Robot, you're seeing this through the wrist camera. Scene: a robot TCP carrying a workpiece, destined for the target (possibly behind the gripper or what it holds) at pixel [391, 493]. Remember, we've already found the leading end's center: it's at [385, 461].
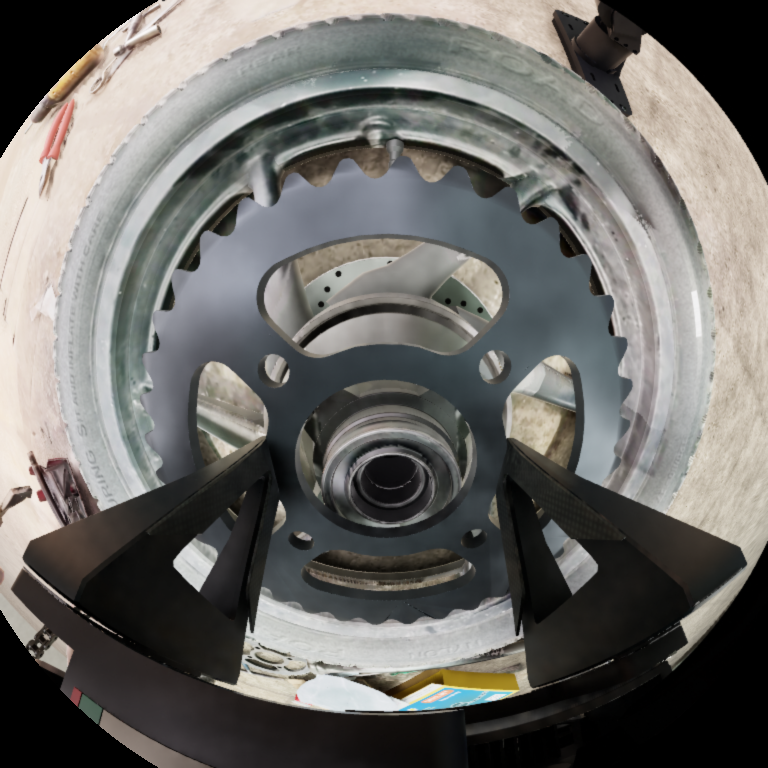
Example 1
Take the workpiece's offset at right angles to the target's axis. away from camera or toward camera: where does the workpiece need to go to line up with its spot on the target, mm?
away from camera, 18.5 mm

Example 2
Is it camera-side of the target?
Yes.

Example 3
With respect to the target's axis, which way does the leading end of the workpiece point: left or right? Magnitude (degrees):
1° right

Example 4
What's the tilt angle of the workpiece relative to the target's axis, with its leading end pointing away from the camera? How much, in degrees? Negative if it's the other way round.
-1

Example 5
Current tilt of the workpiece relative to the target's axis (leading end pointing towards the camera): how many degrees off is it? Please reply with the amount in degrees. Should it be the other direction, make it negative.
1

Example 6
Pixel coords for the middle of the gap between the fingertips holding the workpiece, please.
[386, 457]

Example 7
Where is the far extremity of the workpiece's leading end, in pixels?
[393, 617]

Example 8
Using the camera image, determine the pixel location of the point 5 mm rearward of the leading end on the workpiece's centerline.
[385, 468]

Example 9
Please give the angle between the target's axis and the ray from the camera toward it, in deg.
34

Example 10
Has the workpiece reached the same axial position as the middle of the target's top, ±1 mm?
No

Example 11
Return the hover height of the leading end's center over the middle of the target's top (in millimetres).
7.6

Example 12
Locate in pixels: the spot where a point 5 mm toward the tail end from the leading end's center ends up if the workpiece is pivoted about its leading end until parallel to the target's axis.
[386, 468]

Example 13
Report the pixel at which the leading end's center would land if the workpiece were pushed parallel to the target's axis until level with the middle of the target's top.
[385, 451]

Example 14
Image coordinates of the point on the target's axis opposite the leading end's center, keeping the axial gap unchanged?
[392, 505]

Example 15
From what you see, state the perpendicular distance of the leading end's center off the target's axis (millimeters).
18.6
